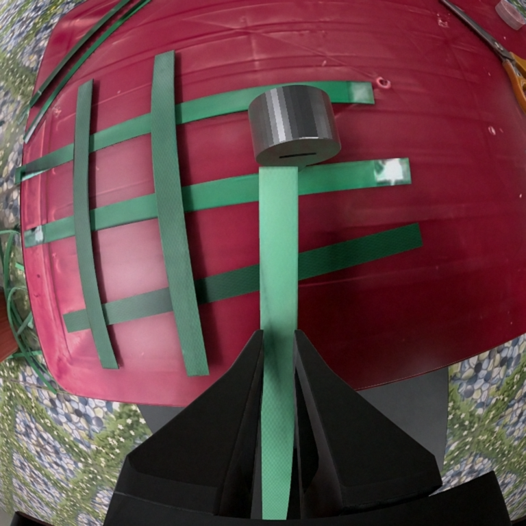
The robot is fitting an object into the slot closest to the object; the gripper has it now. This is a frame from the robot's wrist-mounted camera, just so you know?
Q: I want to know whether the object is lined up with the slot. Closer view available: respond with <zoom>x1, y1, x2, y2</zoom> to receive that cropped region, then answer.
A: <zoom>170, 110, 360, 300</zoom>
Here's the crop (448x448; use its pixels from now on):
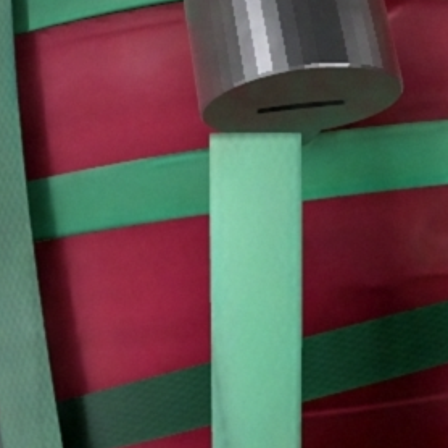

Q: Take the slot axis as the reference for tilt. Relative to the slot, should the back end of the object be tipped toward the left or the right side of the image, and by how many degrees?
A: Toward the right side, 7 degrees

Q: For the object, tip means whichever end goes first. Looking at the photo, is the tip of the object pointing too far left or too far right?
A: It's pointing too far right.

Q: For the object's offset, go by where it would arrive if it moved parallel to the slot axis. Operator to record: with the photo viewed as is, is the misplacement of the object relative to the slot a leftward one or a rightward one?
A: Leftward

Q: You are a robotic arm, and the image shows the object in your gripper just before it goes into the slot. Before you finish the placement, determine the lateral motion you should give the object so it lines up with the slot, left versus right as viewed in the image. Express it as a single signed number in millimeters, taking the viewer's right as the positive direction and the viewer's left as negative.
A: +10 mm

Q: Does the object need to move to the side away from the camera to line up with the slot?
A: Yes

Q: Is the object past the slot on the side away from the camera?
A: No
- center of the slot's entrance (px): (302, 105)
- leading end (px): (255, 133)
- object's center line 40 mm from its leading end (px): (257, 363)
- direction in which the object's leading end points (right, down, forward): [-0.01, -1.00, -0.06]
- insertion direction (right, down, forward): [-0.14, -0.99, -0.06]
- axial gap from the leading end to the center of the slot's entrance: 9 mm
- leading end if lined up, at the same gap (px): (309, 147)
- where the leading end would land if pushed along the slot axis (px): (247, 86)
